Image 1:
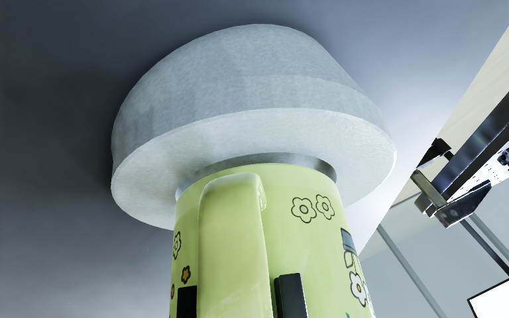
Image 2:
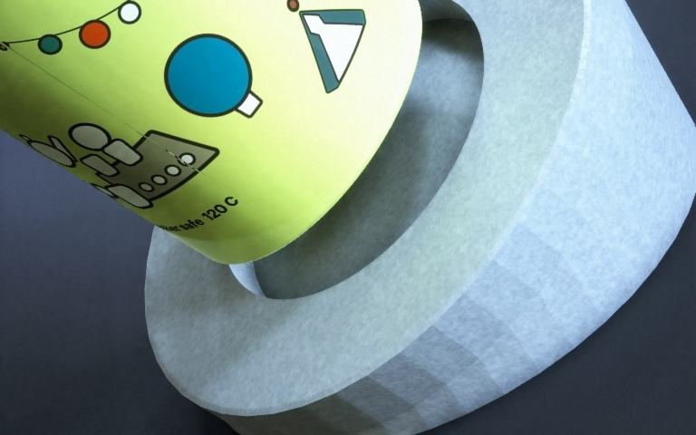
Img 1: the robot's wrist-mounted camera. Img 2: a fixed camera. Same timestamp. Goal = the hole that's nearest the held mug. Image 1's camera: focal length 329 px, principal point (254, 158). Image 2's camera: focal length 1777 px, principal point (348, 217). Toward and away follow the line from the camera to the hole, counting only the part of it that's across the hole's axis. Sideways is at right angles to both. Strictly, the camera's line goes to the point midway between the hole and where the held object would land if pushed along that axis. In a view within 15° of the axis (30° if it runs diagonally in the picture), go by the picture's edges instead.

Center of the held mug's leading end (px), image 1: (257, 206)
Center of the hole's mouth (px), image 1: (257, 193)
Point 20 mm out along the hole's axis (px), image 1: (262, 228)
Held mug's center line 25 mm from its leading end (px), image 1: (262, 254)
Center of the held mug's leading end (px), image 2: (306, 119)
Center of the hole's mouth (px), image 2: (346, 142)
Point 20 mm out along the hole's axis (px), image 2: (290, 100)
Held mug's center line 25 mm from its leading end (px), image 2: (229, 65)
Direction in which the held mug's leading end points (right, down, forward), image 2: [0.73, 0.50, 0.47]
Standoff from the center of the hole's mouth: 9.9 mm
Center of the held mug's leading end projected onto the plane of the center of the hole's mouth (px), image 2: (333, 140)
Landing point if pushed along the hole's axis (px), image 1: (255, 189)

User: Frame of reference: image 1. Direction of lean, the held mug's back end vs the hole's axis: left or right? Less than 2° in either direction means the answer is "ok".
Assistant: ok

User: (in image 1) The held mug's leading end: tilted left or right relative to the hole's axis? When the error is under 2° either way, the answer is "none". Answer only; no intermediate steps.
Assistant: none

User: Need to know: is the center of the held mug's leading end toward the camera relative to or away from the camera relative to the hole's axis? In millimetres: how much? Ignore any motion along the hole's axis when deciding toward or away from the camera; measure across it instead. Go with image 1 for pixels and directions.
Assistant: 5.9 mm toward

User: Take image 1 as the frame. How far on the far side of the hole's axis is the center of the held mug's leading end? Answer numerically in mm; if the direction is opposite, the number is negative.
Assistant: -5.9

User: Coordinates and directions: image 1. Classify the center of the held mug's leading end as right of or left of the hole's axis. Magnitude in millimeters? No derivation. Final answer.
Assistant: 0.8 mm left

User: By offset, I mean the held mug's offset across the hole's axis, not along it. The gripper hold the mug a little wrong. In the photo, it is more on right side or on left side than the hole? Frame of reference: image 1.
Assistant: Left side

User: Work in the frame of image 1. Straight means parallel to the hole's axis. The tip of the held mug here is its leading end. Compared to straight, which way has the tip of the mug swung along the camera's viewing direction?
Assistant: Away from the camera
